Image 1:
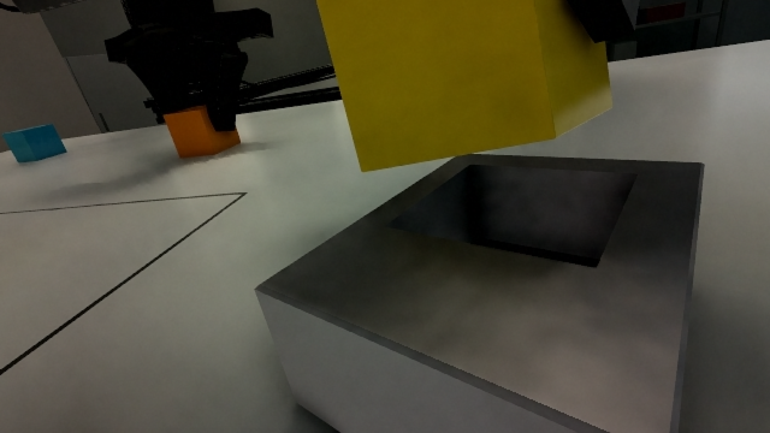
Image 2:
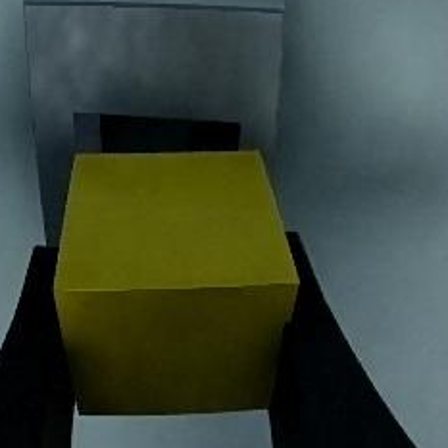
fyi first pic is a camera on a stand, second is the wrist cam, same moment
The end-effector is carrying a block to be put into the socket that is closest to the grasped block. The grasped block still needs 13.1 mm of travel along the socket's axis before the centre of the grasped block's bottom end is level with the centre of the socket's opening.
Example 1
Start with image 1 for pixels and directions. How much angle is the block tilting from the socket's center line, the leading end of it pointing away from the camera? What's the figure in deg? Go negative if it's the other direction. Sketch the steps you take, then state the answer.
If it were straight, the block would be seen about 75° from end-on
It's seen about 86° from end-on
Its rear end leans 86 - 75 = 11° away from the camera, so its leading end points towards the camera
Answer: -11
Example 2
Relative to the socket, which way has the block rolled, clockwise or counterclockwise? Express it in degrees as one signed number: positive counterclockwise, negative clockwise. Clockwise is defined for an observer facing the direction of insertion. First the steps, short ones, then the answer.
Across its leading end, its midline runs from (415, 154) to (590, 120)
Matched to the socket, that would run from (414, 154) to (590, 120)
So it's rolled about 0°
Answer: 0
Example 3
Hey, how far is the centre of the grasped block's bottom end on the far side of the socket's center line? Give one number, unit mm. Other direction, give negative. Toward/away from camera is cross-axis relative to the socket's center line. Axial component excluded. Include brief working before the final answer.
Image 1: leading end at (488, 140), socket at (513, 199)
Image 2: leading end at (167, 223), socket at (154, 191)
Let g be the gap along the axis, d the offset away from image 1's camera, and s the offset to the right in image 1
s ≈ -4.7 mm
In image 1 it looks 13.0 mm out along the axis: 0.92 g + 0.4 d + 0.01 s = 13.0
In image 2 it looks 5.2 mm across the axis (right is positive): 0.64 d - 0.77 s = 5.2
Solving: g = 13.1 mm, d = 2.5 mm
Answer: 2.5
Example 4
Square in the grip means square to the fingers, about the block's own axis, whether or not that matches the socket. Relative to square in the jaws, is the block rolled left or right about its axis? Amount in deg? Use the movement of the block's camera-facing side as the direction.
right, 1°
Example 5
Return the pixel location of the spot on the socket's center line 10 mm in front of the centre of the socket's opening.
(512, 155)
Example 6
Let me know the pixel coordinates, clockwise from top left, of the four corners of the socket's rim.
(383, 226), (470, 164), (638, 173), (596, 268)
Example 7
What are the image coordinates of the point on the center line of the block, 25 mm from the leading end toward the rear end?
(465, 17)
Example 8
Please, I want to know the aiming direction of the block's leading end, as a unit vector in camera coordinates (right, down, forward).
[0.24, 0.95, 0.20]
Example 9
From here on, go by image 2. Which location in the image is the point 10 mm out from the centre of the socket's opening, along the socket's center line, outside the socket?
(147, 212)
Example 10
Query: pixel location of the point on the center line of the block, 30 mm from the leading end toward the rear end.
(173, 321)
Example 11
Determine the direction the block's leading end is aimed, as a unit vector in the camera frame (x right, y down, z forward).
[-0.03, -0.47, 0.88]
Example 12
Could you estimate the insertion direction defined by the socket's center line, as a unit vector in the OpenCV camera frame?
[0.17, -0.36, 0.92]
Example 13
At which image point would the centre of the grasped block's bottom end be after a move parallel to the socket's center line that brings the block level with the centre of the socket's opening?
(175, 195)
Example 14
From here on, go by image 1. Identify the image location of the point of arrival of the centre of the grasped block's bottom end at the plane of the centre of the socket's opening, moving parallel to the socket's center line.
(491, 196)
